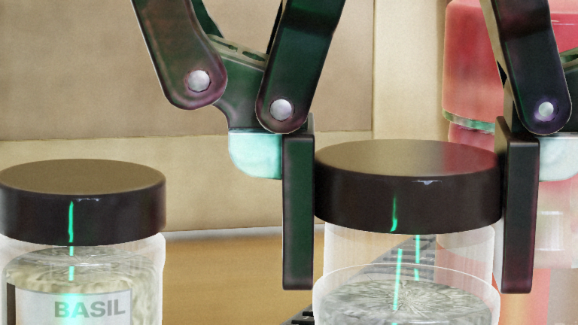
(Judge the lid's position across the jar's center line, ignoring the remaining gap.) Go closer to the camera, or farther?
Farther.
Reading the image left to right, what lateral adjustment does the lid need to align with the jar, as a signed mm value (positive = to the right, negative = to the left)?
+1 mm
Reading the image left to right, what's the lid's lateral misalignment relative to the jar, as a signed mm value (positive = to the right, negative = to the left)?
-1 mm
